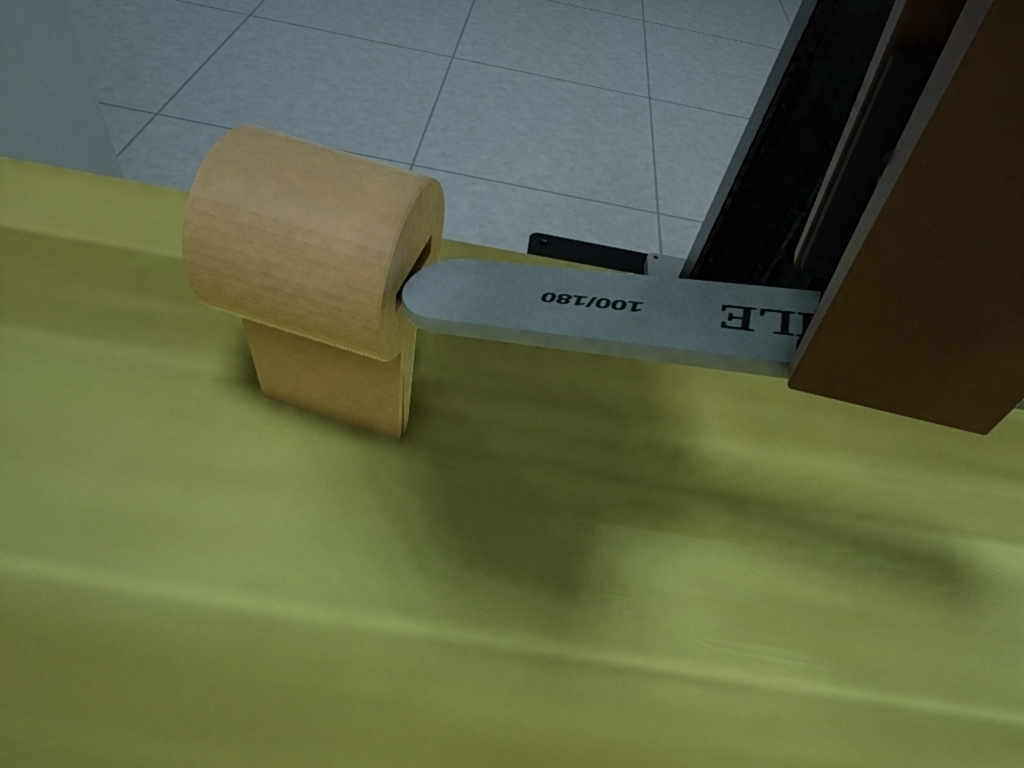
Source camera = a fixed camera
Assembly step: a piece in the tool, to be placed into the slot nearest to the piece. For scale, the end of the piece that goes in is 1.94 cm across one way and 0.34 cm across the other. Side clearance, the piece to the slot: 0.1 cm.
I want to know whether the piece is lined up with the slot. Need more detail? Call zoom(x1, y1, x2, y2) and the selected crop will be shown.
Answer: zoom(280, 100, 810, 630)
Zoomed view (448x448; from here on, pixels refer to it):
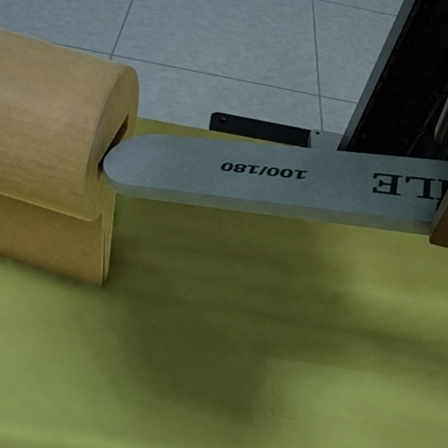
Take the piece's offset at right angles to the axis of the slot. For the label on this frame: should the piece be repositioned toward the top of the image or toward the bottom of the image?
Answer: Top
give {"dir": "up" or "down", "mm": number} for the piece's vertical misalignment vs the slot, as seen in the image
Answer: {"dir": "down", "mm": 3.5}
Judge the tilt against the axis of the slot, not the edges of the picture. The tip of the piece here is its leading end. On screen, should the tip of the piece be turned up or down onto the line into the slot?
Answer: up
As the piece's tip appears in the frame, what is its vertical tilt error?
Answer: Tip tilted down
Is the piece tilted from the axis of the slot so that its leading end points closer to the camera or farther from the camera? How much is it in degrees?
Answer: Farther, 13°
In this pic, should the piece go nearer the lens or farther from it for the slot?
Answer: Farther
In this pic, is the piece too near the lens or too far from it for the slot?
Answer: Too near
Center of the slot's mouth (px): (113,146)
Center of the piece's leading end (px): (107,160)
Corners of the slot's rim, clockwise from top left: (128,113), (127,129), (97,181), (97,164)
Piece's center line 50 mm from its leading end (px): (328,184)
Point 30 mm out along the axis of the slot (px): (228,181)
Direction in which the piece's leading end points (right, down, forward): [-0.94, -0.14, 0.30]
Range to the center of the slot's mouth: 14.4 cm
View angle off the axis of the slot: 76°
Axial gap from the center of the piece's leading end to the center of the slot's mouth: 2.4 mm
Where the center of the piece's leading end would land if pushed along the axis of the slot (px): (98,157)
